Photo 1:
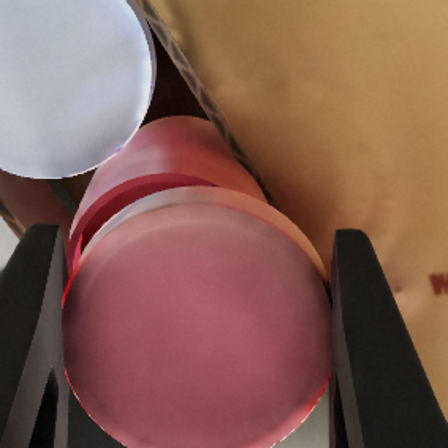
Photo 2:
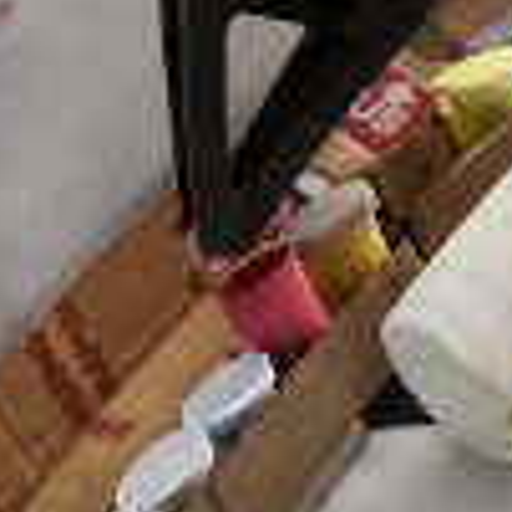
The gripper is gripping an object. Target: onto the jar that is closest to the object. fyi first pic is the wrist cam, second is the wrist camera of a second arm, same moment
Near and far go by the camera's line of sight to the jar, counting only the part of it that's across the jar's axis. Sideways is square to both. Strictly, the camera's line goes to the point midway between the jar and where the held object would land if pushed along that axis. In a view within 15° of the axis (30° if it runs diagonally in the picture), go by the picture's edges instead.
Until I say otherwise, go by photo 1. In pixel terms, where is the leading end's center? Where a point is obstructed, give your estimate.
(201, 315)
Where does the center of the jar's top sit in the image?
(169, 275)
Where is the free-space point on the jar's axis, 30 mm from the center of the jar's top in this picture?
(157, 358)
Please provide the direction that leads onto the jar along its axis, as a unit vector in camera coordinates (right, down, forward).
[-0.05, -0.31, 0.95]
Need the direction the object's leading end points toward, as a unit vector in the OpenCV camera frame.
[-0.03, -0.30, 0.95]
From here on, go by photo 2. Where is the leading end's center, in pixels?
(243, 237)
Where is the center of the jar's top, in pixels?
(252, 273)
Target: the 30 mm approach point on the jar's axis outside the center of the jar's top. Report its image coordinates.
(209, 179)
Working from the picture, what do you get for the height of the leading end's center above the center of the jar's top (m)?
0.009 m
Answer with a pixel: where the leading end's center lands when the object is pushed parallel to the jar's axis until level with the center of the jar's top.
(256, 265)
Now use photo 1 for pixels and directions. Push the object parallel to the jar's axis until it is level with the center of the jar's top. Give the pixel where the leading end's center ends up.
(202, 293)
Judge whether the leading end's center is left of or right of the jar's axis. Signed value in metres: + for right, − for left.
0.004
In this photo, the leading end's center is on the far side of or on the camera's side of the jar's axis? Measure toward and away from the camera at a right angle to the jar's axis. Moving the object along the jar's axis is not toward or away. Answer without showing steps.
far side
